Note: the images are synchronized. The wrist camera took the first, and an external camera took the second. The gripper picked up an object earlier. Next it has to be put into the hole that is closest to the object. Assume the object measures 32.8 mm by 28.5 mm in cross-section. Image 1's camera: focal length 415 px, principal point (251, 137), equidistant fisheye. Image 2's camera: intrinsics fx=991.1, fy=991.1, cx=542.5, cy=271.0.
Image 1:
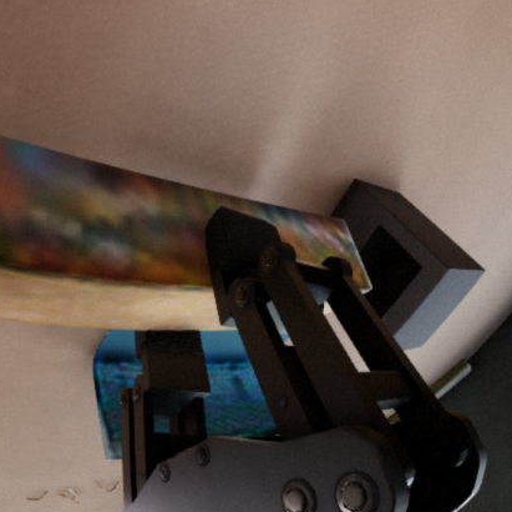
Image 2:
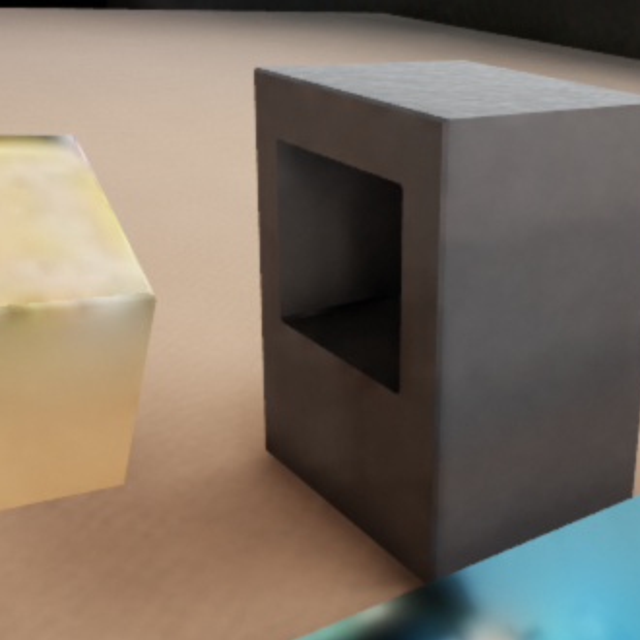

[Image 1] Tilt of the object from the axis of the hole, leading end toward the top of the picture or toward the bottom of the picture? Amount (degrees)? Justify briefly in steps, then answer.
Leading end at (324, 273)
50 mm back along its center line: (216, 266)
If it were straight, that would be at (208, 261)
The difference has a component of 3.7 px toward the bottom of the picture
At about 3.41 px/mm, that's 3.7 / 3.41 = 1.1 mm
Its back end leans asin(1.1 / 50) = 1° that way, so its leading end points toward the top of the picture
Answer: 1 deg up
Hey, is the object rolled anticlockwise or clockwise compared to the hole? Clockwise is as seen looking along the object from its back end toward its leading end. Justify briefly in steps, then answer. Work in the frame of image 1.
Across its leading end, its midline runs from (312, 240) to (337, 308)
Matched to the hole, that would run from (303, 249) to (347, 300)
So it's rolled about 21° clockwise
Answer: Clockwise
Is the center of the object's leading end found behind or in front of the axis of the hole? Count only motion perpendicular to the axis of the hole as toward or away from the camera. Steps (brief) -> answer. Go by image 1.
Image 1: leading end at (324, 273), hole at (377, 275)
Image 2: leading end at (102, 305), hole at (334, 260)
Let g be the gap along the axis, d the offset away from image 1's camera, and s the offset downward in image 1
s ≈ 0.9 mm
In image 1 it looks 19.4 mm out along the axis: 0.58 g + 0.81 d = 19.4
In image 2 it looks 27.9 mm out along the axis: 0.88 g - 0.15 d - 0.45 s = 27.9
Solving: g = 32.3 mm, d = 0.8 mm
Answer: Behind
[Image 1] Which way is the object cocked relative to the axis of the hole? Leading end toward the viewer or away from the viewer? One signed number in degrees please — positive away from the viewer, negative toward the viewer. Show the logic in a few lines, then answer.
If it were straight, the object would be seen about 43° from end-on
It's seen about 38° from end-on
Its back end leans 43 - 38 = 5° toward the viewer, so its leading end points away from the viewer
Answer: 5
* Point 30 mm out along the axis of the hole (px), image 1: (330, 272)
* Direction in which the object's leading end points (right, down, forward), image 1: [0.74, 0.26, 0.62]
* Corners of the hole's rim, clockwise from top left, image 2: (276, 138), (402, 184), (399, 396), (280, 320)
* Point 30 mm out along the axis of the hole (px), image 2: (118, 299)
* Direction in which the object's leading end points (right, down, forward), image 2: [0.76, -0.08, 0.64]
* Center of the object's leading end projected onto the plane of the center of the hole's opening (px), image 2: (338, 263)
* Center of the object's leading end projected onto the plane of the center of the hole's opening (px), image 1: (375, 277)
